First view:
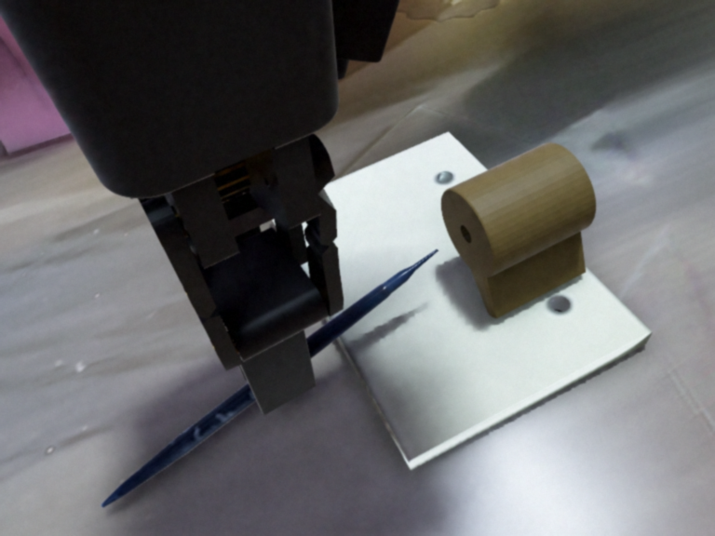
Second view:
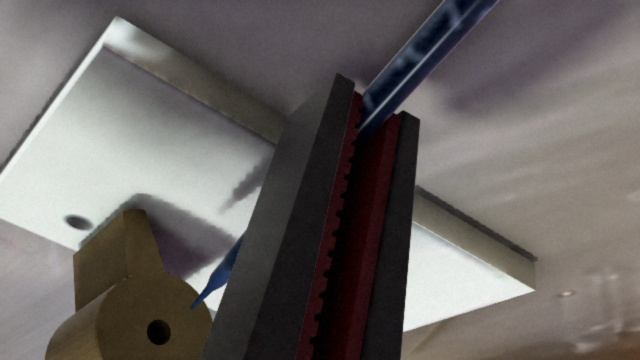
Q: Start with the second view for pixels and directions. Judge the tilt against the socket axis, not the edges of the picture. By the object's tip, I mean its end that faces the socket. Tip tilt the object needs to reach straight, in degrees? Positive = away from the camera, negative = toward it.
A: +5°
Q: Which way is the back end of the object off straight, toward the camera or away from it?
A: Away from the camera, by 5°.
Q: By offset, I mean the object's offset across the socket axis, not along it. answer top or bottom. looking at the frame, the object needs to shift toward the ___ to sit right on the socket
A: bottom
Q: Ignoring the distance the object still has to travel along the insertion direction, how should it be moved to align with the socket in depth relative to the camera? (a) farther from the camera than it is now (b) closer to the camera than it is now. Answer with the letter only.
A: b
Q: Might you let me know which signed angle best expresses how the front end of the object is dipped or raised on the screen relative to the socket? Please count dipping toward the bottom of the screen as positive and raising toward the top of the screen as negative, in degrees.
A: +12°
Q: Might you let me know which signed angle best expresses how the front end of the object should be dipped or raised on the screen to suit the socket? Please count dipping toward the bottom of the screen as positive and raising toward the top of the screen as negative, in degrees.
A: -12°
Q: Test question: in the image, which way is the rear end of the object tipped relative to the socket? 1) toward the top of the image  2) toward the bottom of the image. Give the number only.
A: 1
